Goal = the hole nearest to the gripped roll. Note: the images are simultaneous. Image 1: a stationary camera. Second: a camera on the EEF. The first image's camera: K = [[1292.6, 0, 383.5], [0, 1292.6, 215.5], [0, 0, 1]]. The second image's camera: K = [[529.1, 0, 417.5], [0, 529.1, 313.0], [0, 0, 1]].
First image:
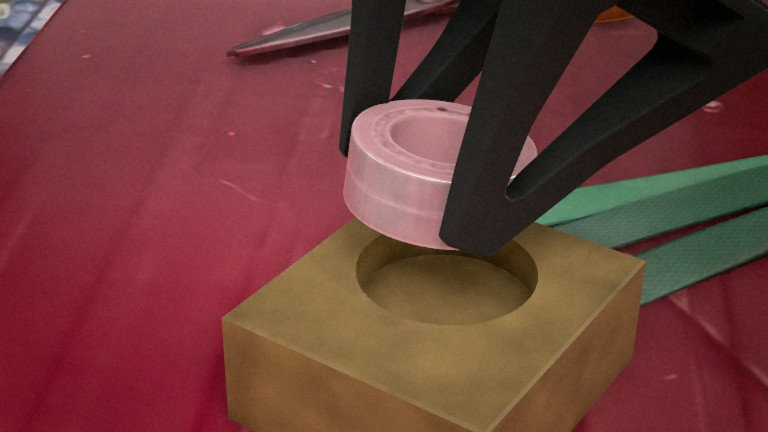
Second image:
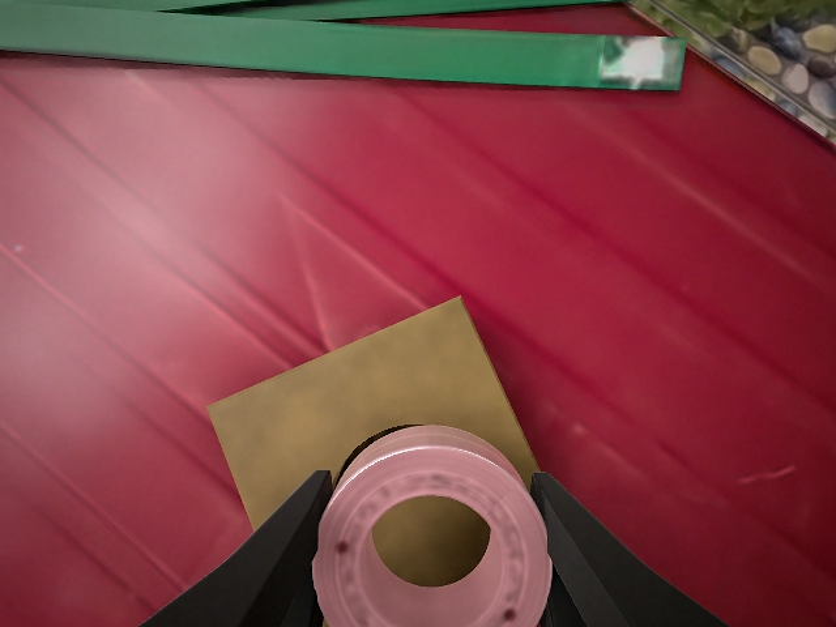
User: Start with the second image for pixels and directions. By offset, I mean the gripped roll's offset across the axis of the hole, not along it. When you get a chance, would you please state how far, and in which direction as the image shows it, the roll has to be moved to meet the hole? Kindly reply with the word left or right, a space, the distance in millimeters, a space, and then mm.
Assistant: left 3.1 mm
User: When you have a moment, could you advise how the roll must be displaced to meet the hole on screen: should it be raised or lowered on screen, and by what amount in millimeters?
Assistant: Lowered, 2.2 mm
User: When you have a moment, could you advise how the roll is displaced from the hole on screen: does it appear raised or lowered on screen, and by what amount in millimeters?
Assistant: Raised, 2.2 mm
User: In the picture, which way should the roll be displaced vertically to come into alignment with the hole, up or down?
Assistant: Down
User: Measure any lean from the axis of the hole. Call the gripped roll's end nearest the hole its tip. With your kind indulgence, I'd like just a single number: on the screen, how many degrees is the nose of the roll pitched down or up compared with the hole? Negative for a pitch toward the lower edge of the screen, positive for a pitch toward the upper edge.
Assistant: +8°
